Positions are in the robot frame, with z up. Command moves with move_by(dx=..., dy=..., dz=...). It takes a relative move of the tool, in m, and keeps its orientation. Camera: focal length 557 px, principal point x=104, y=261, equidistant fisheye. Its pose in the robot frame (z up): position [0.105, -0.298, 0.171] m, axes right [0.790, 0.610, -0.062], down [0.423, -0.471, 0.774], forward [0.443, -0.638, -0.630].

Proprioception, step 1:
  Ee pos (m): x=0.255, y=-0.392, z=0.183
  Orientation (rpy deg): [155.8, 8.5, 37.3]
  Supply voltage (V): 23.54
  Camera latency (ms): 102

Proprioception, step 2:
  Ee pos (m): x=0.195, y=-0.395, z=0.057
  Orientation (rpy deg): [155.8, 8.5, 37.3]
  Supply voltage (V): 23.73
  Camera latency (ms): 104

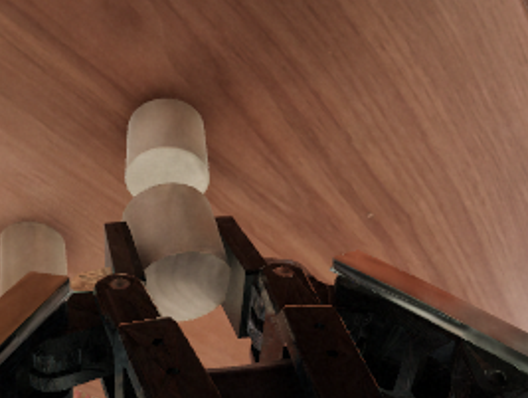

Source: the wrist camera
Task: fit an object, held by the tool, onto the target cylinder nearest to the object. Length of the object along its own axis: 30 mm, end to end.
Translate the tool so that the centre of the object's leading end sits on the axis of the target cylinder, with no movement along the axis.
move_by(dx=0.002, dy=-0.001, dz=0.000)
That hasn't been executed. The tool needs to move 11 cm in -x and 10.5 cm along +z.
move_by(dx=-0.110, dy=0.000, dz=0.105)
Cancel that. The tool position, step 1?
x=0.255, y=-0.392, z=0.183
